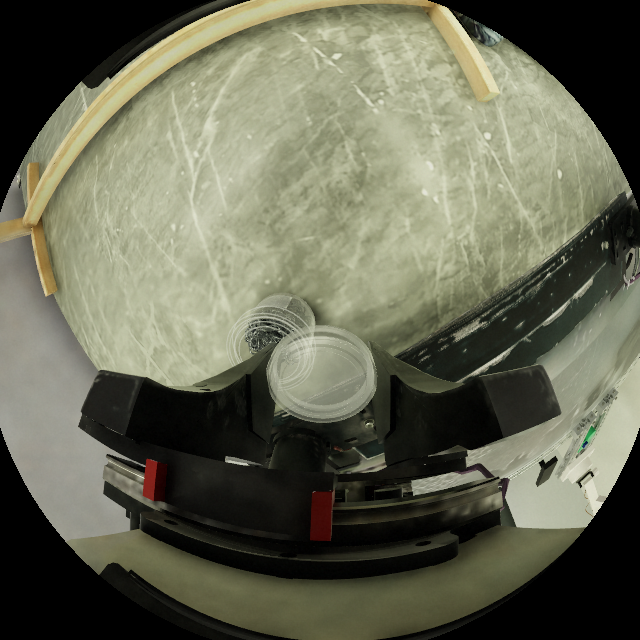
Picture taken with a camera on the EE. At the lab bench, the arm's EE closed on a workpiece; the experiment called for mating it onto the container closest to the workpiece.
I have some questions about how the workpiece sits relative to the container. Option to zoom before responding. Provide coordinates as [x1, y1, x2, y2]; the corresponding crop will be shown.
[170, 200, 500, 530]
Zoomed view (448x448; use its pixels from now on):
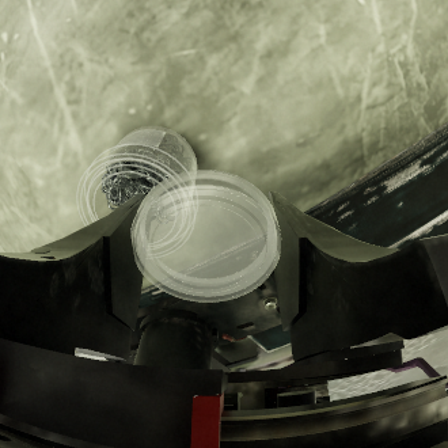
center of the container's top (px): [133, 211]
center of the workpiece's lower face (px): [206, 233]
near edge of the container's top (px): [142, 166]
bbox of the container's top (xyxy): [86, 165, 184, 251]
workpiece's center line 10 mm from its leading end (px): [205, 249]
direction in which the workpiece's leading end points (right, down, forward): [0.05, -0.39, 0.92]
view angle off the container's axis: 36 deg
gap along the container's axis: 0.0167 m
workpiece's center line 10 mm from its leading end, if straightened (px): [204, 249]
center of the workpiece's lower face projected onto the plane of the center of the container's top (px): [208, 212]
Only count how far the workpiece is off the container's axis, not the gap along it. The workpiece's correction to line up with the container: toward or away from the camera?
Away
